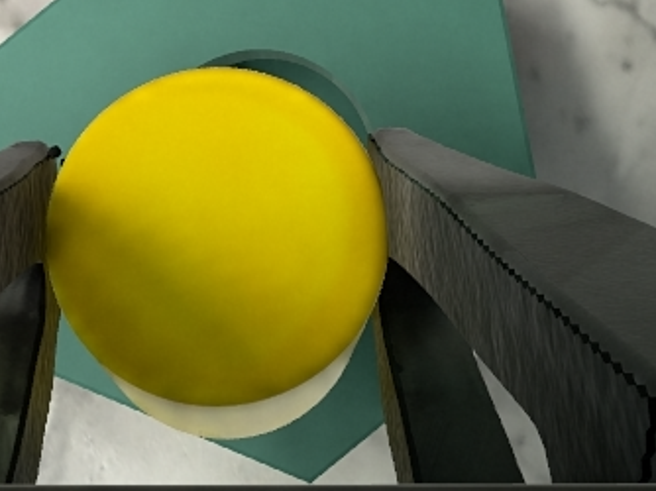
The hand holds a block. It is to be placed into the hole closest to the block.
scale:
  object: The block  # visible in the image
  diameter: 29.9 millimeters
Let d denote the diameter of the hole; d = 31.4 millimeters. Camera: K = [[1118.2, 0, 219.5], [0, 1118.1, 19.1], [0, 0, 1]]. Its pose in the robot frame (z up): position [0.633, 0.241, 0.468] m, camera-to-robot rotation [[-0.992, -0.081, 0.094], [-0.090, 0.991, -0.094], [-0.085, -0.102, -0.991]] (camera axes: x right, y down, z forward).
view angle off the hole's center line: 3°
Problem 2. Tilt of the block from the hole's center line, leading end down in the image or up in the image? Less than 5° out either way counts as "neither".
down
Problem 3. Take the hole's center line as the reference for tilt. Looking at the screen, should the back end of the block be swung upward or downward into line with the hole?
downward
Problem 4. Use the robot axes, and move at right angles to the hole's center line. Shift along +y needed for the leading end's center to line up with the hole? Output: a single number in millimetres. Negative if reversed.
-14
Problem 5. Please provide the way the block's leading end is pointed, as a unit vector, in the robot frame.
[0.02, 0.34, -0.94]
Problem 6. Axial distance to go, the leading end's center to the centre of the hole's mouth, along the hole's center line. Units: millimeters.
Hard to tell when looking along the axis: about 17 to 33 mm. A look from the side would help.
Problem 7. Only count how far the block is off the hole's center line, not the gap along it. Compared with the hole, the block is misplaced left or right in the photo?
Left
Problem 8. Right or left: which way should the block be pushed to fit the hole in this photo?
It should be pushed to the right.
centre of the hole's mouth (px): (259, 167)
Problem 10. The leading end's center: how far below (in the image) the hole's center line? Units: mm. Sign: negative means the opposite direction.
14
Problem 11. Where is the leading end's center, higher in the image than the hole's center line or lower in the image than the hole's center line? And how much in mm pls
14 mm lower
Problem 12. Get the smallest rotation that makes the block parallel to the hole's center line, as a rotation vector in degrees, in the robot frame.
[-20, 1, 0]
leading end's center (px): (225, 296)
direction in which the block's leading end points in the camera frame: [0.03, 0.43, 0.90]
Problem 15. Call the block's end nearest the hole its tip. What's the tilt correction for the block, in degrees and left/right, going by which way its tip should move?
3° right
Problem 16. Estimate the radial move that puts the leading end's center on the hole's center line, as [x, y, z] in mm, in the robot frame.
[-1.4, -13.7, 0.0]
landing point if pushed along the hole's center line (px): (239, 271)
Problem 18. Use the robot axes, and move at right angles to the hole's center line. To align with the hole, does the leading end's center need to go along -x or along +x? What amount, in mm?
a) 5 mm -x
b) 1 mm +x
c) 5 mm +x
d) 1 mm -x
d
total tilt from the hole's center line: 20°
